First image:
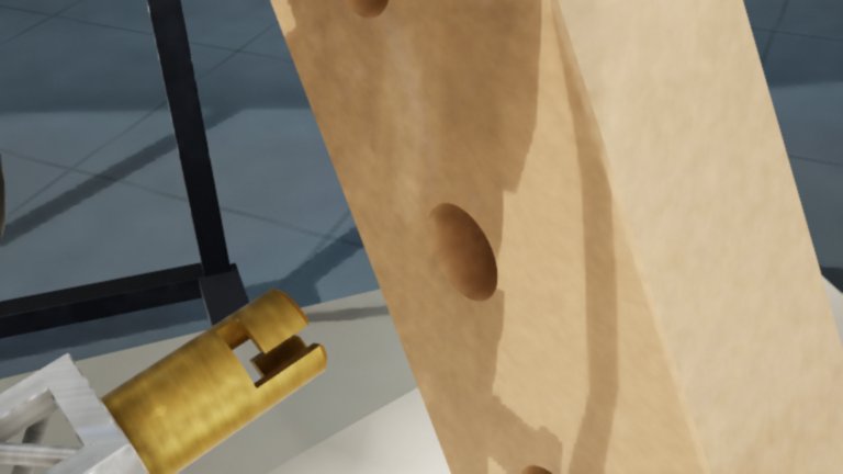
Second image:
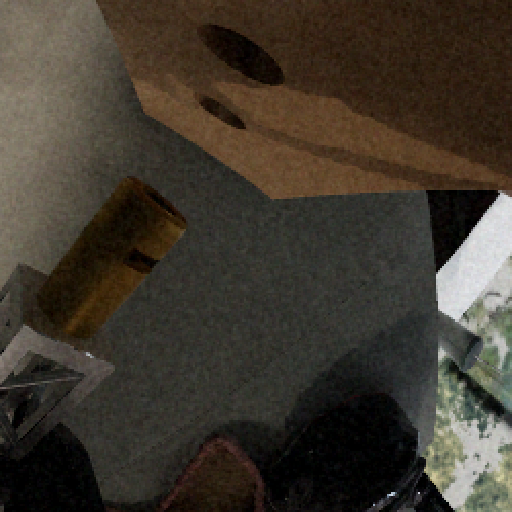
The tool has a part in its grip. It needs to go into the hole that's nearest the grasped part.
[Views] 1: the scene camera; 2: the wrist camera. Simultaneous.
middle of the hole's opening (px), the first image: (461, 252)
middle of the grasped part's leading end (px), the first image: (301, 327)
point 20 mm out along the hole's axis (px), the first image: (368, 301)
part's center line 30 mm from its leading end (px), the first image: (127, 442)
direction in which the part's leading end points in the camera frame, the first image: [0.78, -0.51, 0.37]
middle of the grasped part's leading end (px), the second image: (159, 199)
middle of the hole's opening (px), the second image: (240, 55)
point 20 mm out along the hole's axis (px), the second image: (188, 137)
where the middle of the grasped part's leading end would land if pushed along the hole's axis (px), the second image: (249, 57)
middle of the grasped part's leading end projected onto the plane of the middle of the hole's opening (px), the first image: (463, 243)
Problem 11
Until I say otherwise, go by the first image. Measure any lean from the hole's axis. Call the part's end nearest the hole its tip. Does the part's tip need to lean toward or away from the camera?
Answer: It needs to lean away from the camera.
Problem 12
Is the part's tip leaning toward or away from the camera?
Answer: It's leaning toward the camera.
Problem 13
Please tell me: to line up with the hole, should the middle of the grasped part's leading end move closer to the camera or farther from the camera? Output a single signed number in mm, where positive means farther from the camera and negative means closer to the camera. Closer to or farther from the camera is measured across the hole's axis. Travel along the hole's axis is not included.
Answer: 2.1
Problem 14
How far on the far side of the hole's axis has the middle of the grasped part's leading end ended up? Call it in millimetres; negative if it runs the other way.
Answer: -2.1
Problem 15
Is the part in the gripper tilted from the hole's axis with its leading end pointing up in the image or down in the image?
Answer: up
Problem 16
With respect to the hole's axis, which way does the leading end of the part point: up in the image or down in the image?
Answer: up
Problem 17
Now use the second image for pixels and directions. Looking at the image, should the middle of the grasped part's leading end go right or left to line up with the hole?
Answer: left
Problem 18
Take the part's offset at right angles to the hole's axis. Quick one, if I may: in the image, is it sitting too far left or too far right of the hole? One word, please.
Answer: right
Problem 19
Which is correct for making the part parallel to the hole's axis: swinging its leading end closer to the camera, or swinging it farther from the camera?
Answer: farther
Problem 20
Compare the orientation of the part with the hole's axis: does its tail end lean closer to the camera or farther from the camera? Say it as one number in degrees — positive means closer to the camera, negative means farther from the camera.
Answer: -8.4
